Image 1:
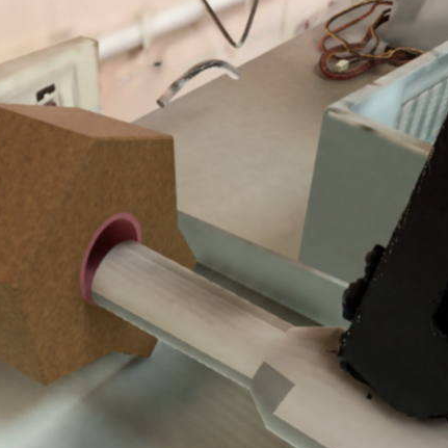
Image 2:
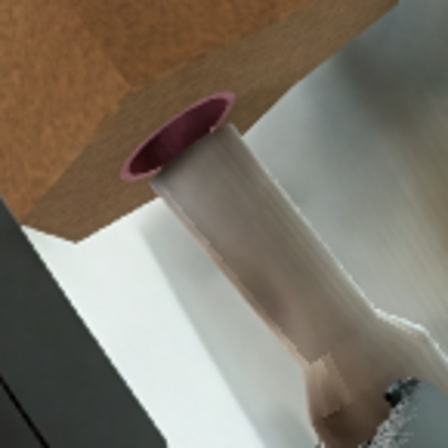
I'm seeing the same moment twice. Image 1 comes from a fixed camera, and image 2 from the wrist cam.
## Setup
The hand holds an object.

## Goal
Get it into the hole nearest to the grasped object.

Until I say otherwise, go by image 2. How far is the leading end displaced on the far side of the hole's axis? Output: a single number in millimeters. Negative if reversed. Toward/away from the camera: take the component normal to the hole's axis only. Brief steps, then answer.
Image 2: leading end at (189, 151), hole at (178, 136)
Image 1: leading end at (116, 272), hole at (112, 258)
Let g be the gap along the axis, d the offset away from image 2's camera, and s the offset to the right in image 2
s ≈ 0.0 mm
In image 2 it looks 3.0 mm out along the axis: 0.96 g + 0.27 d = 3.0
In image 1 it looks 2.4 mm across the axis (down is positive): 0.98 d + 0.18 s = 2.4
Solving: g = 2.4 mm, d = 2.4 mm
Answer: 2.4
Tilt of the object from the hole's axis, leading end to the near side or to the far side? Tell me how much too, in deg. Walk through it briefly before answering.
If it were straight, the object would be seen about 75° from end-on
It's seen about 80° from end-on
Its tail end leans 80 - 75 = 5° to the far side, so its leading end points to the near side
Answer: near side, 5°
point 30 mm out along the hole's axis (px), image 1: (233, 310)
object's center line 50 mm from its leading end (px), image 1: (324, 391)
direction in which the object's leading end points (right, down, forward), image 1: [-0.77, -0.43, 0.46]
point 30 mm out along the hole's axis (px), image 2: (287, 285)
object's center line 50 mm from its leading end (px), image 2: (371, 397)
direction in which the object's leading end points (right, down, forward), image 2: [-0.60, -0.80, 0.04]
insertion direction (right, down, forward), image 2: [-0.60, -0.79, 0.14]
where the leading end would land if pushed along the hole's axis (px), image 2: (180, 140)
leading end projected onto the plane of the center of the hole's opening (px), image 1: (107, 268)
